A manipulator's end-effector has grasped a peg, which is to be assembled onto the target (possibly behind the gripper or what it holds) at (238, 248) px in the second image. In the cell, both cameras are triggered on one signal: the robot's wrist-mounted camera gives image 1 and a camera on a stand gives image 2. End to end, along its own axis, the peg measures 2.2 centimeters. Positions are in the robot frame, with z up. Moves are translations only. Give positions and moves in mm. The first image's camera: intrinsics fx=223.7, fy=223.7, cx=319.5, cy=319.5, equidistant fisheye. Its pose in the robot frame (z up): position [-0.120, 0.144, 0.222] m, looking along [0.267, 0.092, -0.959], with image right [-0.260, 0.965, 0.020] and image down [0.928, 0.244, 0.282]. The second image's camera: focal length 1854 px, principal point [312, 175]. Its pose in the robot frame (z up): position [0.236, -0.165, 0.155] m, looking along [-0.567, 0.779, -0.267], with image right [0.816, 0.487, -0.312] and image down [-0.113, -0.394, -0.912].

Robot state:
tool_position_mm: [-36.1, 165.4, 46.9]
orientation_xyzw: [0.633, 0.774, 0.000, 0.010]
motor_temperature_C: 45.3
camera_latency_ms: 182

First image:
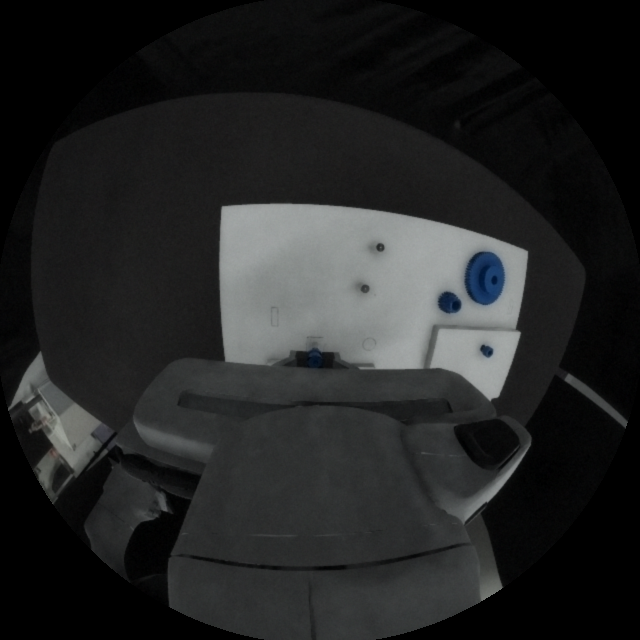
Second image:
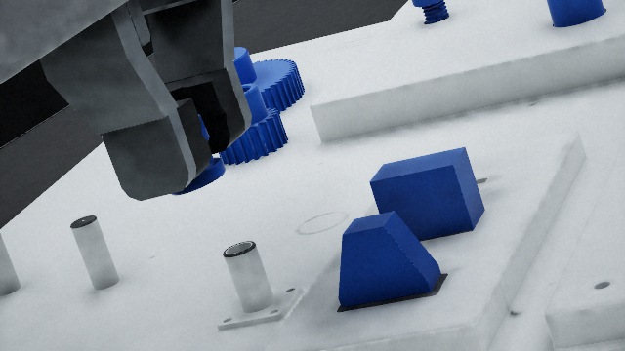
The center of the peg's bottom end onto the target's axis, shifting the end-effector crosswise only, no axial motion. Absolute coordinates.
[-32.5, 167.0, 46.9]
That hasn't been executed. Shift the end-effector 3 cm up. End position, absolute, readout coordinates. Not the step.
[-36.1, 165.4, 76.9]
